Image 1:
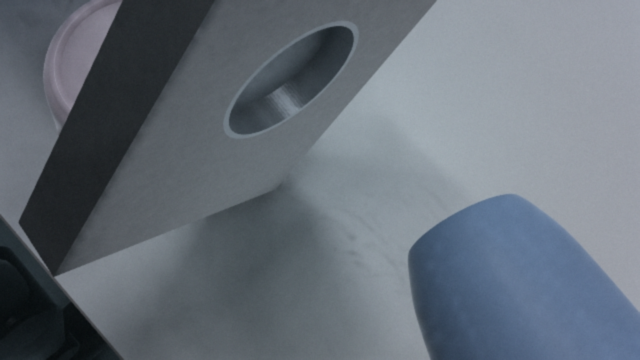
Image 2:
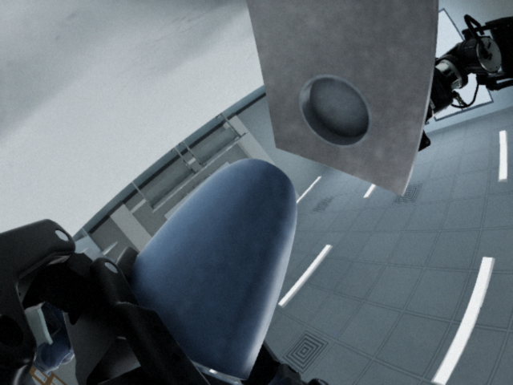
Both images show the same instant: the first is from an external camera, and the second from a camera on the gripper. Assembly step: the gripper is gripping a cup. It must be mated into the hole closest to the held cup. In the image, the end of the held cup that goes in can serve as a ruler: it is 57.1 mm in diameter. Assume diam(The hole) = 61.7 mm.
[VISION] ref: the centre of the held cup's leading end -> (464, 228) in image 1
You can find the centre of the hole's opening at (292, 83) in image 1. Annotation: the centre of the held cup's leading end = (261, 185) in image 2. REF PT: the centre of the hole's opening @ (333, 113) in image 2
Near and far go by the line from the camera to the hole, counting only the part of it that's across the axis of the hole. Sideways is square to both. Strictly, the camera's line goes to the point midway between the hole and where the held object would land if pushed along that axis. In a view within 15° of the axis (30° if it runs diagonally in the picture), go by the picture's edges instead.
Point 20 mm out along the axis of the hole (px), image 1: (323, 120)
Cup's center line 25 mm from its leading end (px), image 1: (499, 289)
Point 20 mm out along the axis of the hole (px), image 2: (321, 124)
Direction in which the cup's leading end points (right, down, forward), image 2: [0.39, -0.70, 0.60]
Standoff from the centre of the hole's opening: 86.4 mm
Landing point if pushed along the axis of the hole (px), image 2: (325, 123)
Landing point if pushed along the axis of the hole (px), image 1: (321, 58)

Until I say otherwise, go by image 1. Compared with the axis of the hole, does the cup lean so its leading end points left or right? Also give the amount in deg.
Right, 10.2°

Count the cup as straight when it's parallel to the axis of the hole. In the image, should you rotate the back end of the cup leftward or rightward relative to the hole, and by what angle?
Rightward, 10.2°

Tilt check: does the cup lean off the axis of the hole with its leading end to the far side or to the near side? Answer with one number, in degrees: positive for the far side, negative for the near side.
+14.7

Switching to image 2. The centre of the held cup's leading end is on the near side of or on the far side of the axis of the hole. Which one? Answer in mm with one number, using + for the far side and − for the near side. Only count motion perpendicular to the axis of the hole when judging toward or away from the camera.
+14.9

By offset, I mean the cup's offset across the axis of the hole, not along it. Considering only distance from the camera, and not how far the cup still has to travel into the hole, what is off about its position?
It is too far from the camera
